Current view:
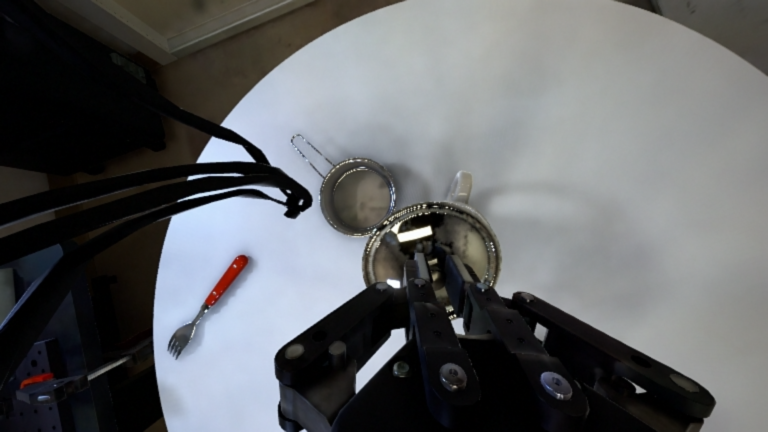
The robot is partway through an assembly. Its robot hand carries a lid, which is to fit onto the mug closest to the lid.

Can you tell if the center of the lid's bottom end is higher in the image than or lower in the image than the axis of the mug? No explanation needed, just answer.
lower

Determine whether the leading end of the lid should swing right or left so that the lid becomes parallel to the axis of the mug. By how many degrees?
6° right

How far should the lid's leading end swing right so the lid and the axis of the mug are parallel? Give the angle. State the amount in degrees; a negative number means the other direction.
+6

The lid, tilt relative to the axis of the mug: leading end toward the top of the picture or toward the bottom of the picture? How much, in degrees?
20° up

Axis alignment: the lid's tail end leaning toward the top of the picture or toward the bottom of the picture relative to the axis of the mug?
down

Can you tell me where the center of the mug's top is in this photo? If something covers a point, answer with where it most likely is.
(448, 245)

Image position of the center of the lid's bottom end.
(430, 266)

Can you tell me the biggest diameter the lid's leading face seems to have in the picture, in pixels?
120

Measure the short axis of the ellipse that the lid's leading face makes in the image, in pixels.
104

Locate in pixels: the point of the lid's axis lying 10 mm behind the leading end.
(432, 273)

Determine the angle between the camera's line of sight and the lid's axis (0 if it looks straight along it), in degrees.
31

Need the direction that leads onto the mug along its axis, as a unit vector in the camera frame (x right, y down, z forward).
[0.14, 0.02, 0.99]

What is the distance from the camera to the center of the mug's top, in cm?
23.2 cm

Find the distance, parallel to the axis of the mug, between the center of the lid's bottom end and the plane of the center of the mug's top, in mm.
Unclear when looking along the axis: probably 38 to 62 mm. A side view would settle it.

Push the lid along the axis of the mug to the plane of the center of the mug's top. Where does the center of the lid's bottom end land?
(427, 256)
